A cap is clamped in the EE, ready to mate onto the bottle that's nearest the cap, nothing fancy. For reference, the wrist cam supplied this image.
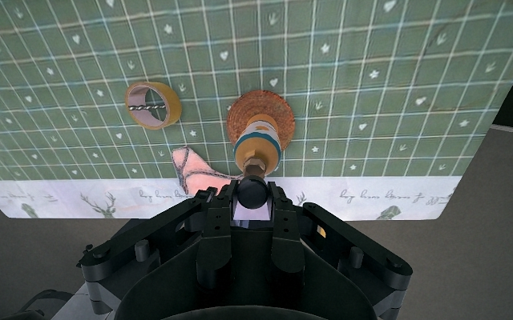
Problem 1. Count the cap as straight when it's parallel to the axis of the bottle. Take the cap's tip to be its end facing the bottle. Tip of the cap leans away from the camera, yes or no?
Yes
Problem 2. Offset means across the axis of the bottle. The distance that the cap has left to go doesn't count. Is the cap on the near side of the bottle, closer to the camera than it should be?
No
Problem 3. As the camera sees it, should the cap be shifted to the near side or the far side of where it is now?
the near side
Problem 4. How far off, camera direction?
12.6 mm too far from the camera.
